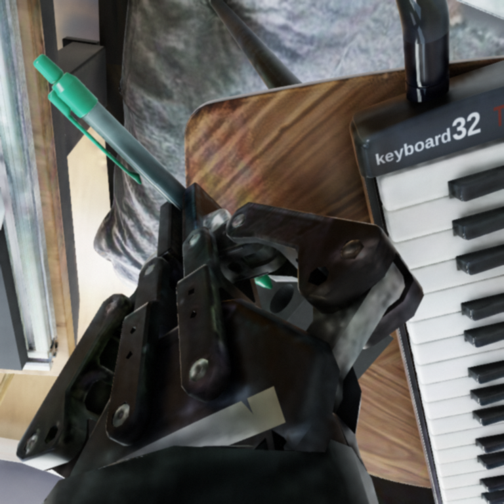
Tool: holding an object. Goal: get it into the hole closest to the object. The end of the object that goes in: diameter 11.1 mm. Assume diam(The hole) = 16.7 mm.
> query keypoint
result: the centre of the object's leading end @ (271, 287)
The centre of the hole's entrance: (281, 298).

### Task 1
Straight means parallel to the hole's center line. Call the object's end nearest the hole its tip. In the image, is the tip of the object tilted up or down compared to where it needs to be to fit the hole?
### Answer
down

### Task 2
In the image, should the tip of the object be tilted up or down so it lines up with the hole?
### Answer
up

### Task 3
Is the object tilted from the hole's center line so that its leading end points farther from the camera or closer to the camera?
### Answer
Farther

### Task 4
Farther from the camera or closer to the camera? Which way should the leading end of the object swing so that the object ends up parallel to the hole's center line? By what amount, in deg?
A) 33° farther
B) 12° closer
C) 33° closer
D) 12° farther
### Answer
B

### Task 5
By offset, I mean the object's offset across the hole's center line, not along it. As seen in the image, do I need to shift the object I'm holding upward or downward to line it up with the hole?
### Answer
downward

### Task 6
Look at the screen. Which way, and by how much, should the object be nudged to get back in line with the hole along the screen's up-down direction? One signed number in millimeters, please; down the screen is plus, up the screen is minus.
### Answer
+1 mm

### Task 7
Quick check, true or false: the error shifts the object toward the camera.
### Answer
False

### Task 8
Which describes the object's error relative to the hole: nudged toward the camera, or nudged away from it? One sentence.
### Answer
It's nudged away from the camera.

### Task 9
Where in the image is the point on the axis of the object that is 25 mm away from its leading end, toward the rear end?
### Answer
(241, 258)

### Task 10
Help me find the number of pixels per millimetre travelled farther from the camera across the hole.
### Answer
1.0

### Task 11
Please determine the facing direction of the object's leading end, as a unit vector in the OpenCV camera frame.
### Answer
[0.58, 0.59, 0.55]

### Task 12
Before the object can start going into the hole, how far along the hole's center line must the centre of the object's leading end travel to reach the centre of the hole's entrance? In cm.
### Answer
0.3 cm

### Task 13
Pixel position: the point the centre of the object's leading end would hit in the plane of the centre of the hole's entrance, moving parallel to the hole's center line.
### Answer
(275, 290)

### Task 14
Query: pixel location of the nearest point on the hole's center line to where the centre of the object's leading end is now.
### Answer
(276, 295)

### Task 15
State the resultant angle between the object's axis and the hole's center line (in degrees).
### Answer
13
